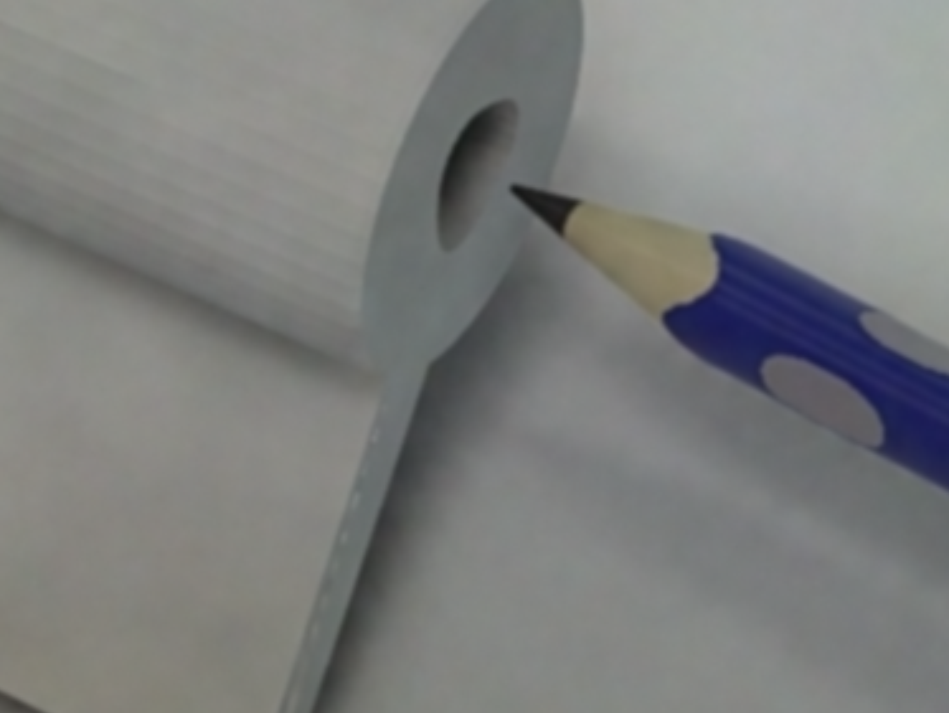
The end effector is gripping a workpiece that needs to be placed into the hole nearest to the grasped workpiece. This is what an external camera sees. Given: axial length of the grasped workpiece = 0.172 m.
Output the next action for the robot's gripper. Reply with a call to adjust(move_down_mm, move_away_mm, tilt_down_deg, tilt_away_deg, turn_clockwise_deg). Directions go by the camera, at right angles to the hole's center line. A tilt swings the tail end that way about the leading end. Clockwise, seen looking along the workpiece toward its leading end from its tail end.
adjust(0.0, 0.5, -4, 8, 0)

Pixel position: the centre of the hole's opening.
(474, 171)

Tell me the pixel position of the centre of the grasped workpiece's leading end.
(511, 187)

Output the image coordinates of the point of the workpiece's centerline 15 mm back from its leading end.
(720, 297)

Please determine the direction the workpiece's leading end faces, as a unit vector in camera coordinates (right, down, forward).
[-0.75, -0.43, 0.50]

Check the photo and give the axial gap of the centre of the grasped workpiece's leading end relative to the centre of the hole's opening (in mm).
2.6

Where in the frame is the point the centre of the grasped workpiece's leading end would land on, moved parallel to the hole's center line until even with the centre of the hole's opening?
(472, 170)

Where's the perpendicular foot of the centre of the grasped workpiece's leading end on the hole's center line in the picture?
(514, 187)

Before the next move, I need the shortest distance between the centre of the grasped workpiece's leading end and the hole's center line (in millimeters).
0.5

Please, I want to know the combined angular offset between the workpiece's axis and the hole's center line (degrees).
9
